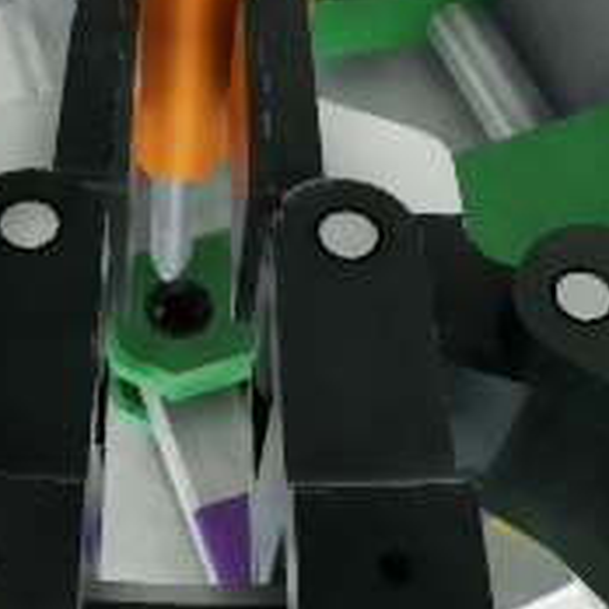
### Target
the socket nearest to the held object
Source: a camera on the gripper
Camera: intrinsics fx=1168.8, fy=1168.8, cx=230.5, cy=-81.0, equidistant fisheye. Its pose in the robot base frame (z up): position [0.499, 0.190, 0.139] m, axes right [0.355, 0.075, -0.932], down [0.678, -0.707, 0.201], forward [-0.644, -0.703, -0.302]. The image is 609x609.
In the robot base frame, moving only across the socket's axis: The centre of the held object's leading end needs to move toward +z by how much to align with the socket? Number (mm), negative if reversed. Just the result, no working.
-0.8
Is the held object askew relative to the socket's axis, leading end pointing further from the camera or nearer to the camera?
nearer
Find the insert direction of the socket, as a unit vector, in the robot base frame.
[0.00, -1.00, 0.00]
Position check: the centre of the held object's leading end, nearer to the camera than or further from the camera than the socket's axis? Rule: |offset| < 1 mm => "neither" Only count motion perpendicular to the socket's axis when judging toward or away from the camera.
further
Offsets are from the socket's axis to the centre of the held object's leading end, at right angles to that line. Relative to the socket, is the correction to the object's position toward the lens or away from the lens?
Toward the lens
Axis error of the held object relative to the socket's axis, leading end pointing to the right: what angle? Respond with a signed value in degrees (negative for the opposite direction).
+1
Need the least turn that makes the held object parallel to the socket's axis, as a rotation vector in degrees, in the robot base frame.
[1, 0, -3]
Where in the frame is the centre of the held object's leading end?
(169, 272)
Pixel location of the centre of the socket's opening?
(178, 308)
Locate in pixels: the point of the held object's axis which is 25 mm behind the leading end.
(174, 175)
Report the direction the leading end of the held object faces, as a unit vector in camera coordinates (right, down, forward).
[-0.07, 0.75, 0.66]
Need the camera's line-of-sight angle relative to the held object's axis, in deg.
31 degrees
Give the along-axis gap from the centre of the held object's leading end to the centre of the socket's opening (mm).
7.4 mm
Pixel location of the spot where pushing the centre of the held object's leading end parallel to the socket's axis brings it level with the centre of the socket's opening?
(167, 294)
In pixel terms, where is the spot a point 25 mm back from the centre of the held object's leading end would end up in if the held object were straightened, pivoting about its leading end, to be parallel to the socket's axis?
(175, 184)
